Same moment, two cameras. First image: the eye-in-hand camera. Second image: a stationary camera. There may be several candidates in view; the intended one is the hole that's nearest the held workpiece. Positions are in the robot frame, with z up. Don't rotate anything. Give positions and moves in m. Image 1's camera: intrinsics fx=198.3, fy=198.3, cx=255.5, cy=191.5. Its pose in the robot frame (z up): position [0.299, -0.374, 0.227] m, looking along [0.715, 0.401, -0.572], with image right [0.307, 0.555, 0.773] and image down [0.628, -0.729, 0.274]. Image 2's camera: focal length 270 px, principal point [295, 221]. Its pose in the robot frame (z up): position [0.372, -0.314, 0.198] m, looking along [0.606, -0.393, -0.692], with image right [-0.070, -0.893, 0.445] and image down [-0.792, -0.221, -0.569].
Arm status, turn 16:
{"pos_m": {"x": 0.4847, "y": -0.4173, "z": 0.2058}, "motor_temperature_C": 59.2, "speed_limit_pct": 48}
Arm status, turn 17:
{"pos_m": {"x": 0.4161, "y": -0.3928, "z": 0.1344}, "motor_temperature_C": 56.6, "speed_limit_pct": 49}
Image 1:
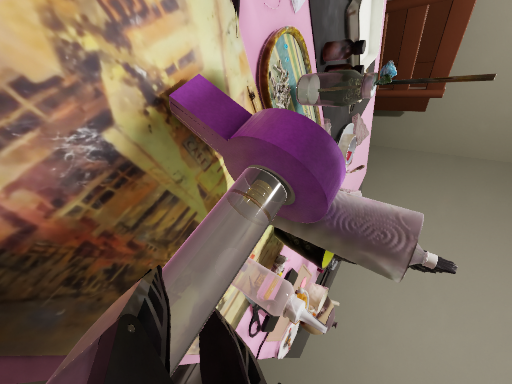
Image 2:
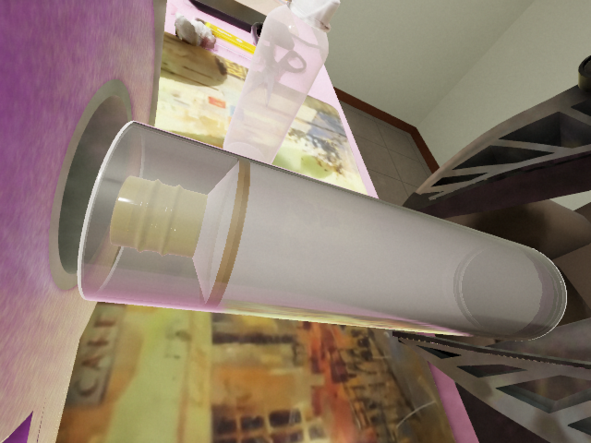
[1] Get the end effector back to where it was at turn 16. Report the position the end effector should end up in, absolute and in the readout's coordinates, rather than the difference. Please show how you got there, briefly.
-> Now at {"x": 0.4161, "y": -0.3928, "z": 0.1344}
Move by {"x": 0.0686, "y": -0.0245, "z": 0.0714}
x: 0.4161 + 0.0686 = 0.4847
y: -0.3928 - 0.0245 = -0.4173
z: 0.1344 + 0.0714 = 0.2058
=> {"x": 0.4847, "y": -0.4173, "z": 0.2058}
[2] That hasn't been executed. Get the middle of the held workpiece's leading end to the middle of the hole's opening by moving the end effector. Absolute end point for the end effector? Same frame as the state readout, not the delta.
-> {"x": 0.4222, "y": -0.3877, "z": 0.1341}
